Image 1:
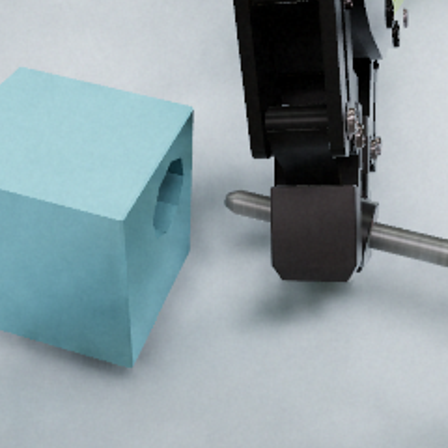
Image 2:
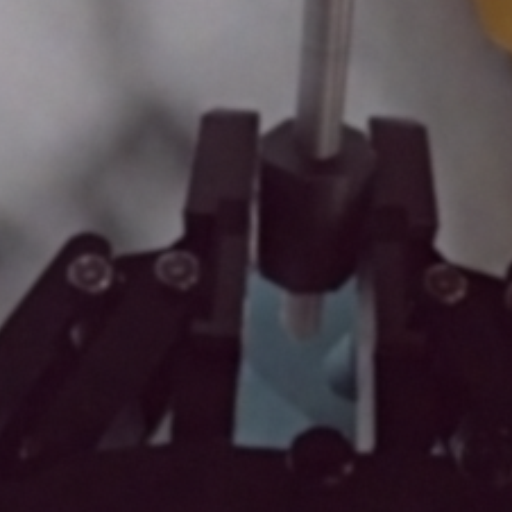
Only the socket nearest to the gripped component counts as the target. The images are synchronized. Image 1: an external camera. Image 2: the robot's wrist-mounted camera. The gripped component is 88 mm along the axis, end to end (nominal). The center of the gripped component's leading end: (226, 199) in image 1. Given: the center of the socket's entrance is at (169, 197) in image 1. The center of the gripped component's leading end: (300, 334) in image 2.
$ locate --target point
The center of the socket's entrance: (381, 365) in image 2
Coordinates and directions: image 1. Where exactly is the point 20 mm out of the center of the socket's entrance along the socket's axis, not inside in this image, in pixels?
(256, 220)
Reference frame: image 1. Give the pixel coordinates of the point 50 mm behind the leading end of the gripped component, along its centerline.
(440, 251)
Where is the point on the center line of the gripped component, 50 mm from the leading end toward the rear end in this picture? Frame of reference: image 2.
(325, 40)
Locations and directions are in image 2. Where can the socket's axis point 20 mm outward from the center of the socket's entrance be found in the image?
(378, 274)
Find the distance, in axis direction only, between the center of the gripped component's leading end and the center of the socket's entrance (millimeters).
10.4 mm
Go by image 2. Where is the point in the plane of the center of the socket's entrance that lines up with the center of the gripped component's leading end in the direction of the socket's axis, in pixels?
(305, 379)
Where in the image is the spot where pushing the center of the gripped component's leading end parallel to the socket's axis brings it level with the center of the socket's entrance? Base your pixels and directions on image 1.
(185, 188)
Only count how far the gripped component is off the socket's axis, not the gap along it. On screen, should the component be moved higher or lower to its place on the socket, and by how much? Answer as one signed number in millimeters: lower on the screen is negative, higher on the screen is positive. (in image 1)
-2.9 mm
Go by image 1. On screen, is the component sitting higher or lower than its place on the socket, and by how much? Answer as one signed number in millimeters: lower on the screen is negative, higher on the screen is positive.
+2.9 mm
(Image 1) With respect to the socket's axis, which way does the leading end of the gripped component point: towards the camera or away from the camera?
away
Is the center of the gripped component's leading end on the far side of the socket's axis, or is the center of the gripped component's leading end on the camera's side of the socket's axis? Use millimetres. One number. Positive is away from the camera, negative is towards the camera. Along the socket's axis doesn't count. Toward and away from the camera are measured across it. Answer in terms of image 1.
+11.8
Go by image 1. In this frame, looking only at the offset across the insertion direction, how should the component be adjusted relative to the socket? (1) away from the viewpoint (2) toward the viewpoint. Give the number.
2
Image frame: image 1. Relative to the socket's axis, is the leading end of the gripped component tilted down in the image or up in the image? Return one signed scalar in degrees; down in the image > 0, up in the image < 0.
+0.3
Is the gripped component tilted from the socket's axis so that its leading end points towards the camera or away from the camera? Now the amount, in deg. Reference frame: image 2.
away, 1.1°
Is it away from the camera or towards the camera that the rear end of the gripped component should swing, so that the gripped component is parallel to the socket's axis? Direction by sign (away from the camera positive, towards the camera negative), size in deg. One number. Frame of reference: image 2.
+1.1
